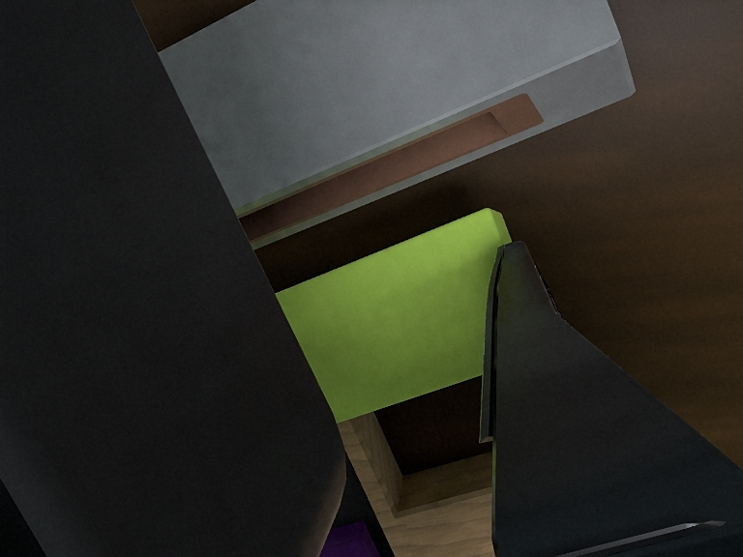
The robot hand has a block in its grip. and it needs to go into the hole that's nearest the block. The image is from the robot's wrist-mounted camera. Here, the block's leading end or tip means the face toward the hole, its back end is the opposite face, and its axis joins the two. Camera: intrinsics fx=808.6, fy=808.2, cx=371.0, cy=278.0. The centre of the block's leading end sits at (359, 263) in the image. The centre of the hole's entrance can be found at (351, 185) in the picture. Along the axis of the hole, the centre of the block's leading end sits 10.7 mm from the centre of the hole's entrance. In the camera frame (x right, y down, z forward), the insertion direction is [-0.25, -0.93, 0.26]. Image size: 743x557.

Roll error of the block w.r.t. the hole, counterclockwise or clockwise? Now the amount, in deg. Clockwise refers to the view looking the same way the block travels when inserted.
0°
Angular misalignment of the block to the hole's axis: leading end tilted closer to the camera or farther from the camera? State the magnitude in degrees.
Closer, 8°
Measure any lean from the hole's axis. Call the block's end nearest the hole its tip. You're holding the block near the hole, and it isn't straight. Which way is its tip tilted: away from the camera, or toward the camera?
toward
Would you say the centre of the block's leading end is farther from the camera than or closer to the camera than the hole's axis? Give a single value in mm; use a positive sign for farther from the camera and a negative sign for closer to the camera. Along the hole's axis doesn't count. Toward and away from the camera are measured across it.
13.1
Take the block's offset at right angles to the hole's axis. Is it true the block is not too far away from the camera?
No
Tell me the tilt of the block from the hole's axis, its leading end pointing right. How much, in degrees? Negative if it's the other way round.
-4
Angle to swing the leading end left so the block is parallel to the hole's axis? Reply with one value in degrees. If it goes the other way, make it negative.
-4
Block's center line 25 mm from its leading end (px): (402, 387)
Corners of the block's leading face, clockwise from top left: (225, 313), (488, 206), (501, 211), (253, 310)
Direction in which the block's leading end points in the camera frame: [-0.32, -0.94, 0.12]
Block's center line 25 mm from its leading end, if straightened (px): (393, 389)
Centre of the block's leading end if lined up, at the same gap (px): (366, 239)
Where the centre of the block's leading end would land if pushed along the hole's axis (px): (346, 212)
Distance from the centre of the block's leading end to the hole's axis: 13.3 mm
